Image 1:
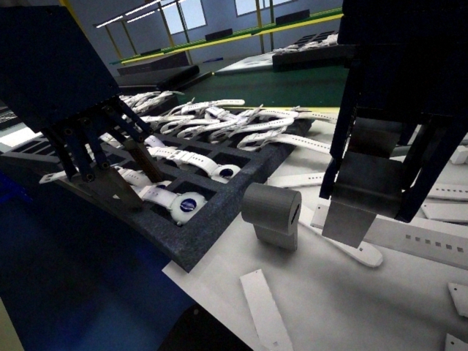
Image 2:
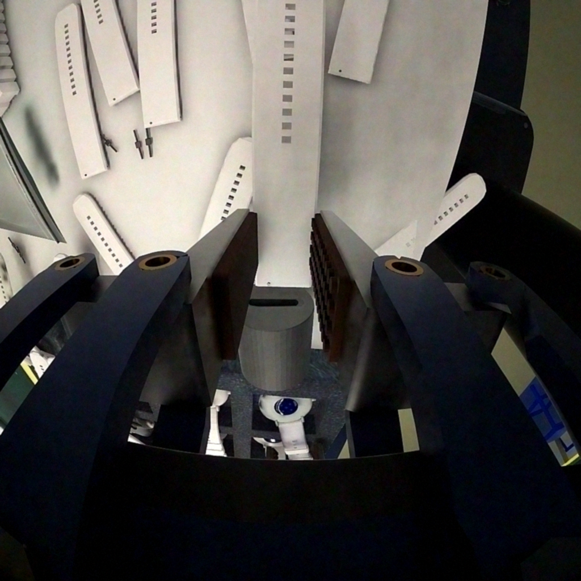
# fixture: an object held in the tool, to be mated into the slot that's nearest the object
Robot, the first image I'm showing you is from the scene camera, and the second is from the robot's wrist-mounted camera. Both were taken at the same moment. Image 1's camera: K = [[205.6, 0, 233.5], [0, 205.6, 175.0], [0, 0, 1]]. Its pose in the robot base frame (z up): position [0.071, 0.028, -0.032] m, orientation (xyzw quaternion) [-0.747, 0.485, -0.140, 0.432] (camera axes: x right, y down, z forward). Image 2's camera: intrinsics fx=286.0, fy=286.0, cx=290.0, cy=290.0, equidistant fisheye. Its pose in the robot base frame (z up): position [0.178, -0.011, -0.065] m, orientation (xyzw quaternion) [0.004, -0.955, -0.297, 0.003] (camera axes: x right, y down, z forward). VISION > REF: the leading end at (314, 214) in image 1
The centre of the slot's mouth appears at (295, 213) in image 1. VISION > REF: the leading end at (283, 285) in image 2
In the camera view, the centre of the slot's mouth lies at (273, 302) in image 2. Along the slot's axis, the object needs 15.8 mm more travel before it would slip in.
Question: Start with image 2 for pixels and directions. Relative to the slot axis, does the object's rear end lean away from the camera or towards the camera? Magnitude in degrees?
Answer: 0.2 degrees towards
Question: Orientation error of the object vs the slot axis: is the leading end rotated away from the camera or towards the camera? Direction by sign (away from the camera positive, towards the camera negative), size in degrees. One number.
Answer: +0.2
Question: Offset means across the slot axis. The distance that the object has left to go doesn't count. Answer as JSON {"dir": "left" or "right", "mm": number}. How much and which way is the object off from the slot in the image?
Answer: {"dir": "right", "mm": 4}
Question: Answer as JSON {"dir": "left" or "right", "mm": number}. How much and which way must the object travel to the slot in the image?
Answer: {"dir": "left", "mm": 4}
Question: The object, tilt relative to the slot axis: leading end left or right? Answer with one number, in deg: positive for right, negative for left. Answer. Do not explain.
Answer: -0.9
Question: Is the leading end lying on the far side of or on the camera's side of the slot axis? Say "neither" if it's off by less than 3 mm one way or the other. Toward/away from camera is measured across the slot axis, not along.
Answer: Camera's side
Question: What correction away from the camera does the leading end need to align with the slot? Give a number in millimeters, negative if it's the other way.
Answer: +10
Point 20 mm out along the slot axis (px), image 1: (320, 219)
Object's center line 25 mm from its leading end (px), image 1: (351, 224)
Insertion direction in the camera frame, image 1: [-0.84, -0.16, 0.51]
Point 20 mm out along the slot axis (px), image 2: (272, 264)
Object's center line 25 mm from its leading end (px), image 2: (284, 225)
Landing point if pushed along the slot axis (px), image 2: (283, 316)
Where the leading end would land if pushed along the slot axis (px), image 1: (293, 209)
